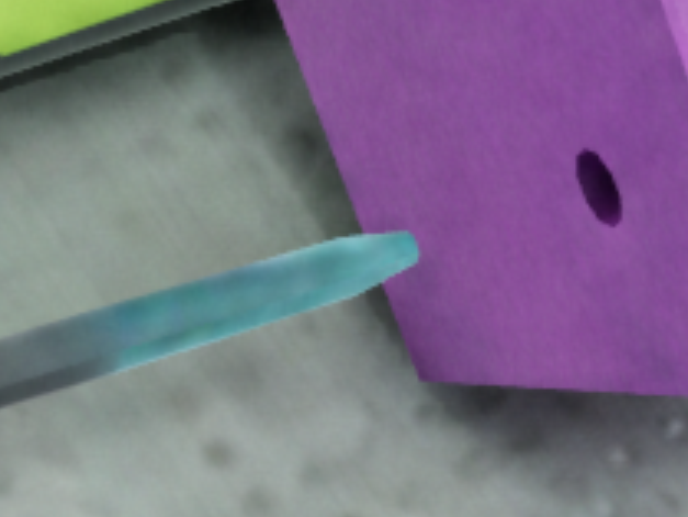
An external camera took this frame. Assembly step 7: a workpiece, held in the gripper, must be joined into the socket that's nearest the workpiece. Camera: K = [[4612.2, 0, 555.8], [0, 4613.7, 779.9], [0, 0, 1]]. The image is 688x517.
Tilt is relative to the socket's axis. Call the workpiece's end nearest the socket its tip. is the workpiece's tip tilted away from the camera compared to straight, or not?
yes
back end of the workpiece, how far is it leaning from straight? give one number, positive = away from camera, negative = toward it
-2°
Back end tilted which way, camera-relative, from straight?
Toward the camera.
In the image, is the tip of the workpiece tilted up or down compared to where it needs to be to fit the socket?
down
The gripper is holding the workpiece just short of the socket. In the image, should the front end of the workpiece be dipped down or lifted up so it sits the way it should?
up
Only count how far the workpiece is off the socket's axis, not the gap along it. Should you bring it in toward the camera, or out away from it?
In toward the camera
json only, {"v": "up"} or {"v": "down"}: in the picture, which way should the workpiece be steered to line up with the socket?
{"v": "down"}
